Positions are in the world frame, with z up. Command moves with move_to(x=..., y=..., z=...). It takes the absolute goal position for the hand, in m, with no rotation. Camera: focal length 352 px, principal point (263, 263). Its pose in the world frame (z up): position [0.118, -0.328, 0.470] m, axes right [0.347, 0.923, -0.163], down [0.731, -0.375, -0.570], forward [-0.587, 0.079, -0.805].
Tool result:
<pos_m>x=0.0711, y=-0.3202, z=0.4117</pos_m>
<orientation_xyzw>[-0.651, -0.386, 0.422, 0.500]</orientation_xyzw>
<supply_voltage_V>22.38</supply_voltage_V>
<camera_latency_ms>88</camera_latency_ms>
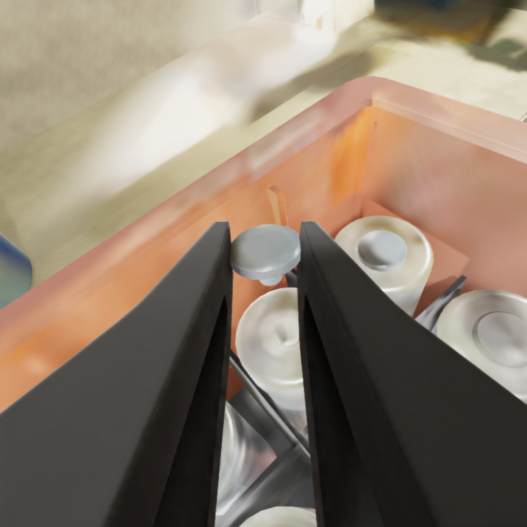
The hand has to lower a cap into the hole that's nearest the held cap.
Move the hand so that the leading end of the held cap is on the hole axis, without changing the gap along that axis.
move_to(x=0.0694, y=-0.3196, z=0.4117)
